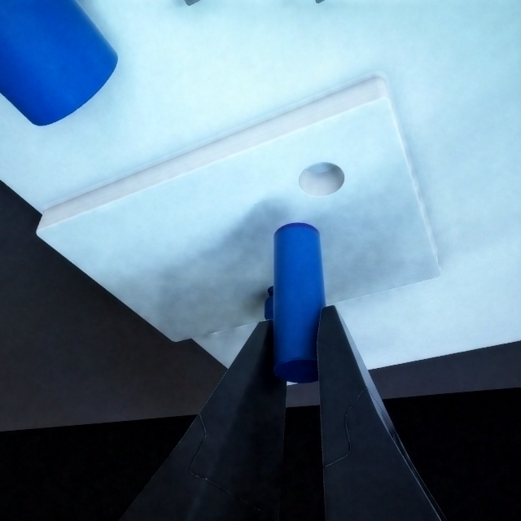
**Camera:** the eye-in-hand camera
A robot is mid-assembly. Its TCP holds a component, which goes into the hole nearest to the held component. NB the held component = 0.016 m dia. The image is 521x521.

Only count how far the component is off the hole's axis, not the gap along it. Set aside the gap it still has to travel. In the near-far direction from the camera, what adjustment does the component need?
Move it nearer the camera.
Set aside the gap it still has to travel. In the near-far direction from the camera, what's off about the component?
It's too far from the camera.
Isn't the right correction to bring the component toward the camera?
Yes
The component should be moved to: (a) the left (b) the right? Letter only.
b
